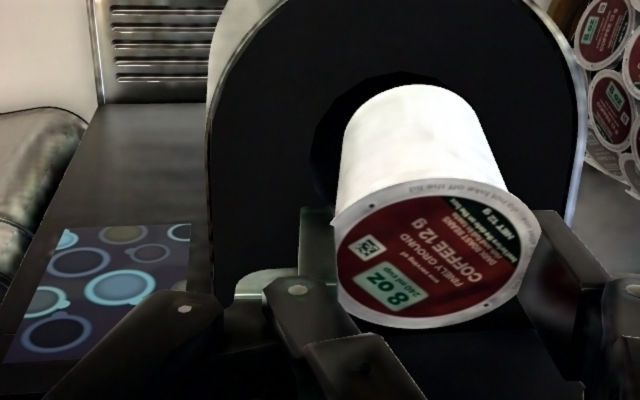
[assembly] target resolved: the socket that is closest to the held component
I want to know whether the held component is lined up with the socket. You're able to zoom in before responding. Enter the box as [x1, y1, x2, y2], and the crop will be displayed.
[130, 0, 510, 380]
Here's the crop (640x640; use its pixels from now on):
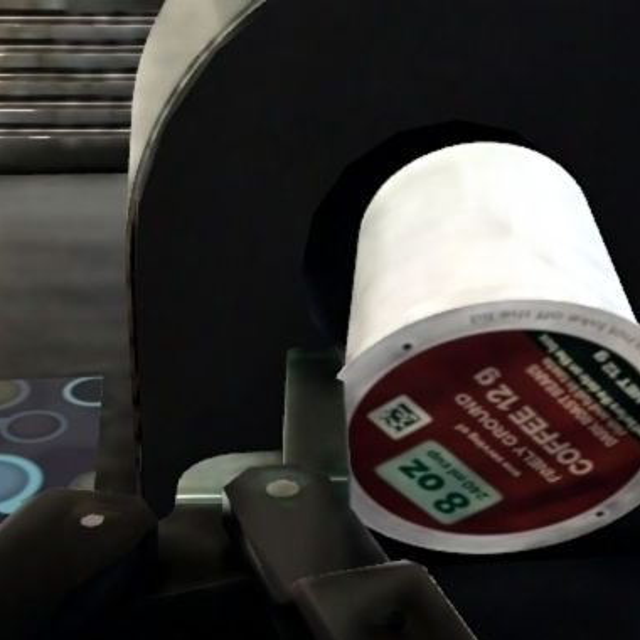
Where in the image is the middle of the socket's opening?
[446, 262]
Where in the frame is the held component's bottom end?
[472, 229]
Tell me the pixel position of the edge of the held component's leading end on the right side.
[583, 232]
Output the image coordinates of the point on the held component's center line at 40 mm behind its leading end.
[497, 413]
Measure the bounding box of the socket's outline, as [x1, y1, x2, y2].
[302, 121, 588, 392]
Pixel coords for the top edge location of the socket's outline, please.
[453, 118]
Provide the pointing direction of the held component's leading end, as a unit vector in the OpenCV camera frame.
[0.00, -0.69, 0.72]
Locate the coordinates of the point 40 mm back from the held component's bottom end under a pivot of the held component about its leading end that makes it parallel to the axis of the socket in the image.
[544, 334]
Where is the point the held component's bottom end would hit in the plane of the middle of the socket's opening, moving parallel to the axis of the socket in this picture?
[429, 167]
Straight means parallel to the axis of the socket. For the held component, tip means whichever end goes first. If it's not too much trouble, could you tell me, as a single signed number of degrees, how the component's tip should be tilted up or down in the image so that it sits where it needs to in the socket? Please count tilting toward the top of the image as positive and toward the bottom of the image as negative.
-19°
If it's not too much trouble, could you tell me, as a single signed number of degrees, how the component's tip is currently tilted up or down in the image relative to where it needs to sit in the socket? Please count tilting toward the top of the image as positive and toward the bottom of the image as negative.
+19°
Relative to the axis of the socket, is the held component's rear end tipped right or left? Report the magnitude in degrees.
Left, 7 deg
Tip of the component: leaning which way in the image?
Right
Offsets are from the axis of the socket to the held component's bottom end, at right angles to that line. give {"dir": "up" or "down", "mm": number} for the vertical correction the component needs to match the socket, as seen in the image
{"dir": "down", "mm": 19.2}
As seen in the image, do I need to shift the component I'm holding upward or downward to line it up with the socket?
downward
